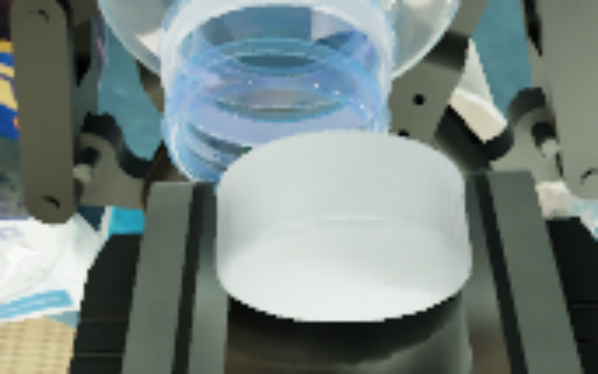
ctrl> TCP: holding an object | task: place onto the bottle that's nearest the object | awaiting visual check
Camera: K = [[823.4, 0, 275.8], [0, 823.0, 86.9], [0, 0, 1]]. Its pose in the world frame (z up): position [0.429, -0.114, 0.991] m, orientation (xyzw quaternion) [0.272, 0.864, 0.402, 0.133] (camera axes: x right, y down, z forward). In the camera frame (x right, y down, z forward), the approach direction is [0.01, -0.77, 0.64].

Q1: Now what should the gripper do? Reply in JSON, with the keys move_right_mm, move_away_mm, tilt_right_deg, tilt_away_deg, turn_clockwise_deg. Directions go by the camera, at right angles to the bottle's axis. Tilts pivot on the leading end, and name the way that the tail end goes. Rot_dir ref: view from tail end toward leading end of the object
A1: {"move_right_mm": -8.1, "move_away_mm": -6.1, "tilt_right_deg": 0, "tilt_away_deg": -5, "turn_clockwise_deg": 0}
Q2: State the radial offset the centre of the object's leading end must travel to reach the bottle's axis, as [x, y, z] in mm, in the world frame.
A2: [3.5, -9.5, 0.0]
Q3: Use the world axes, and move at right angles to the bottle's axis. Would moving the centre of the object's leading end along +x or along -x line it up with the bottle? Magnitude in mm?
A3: +x, 3.5 mm
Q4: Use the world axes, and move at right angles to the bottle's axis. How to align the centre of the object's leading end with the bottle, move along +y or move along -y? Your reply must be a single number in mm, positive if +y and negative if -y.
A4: -9.5
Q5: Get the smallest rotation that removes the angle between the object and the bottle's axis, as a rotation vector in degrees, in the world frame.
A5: [4, -3, 0]
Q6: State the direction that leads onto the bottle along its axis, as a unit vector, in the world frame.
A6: [0.00, 0.00, -1.00]
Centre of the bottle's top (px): (275, 150)
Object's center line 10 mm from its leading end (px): (342, 266)
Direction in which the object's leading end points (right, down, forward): [0.01, -0.82, 0.58]
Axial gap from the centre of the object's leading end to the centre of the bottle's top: 2.8 mm
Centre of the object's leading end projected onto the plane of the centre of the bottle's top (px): (338, 175)
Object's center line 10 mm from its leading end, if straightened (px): (342, 263)
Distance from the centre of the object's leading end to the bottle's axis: 10.1 mm
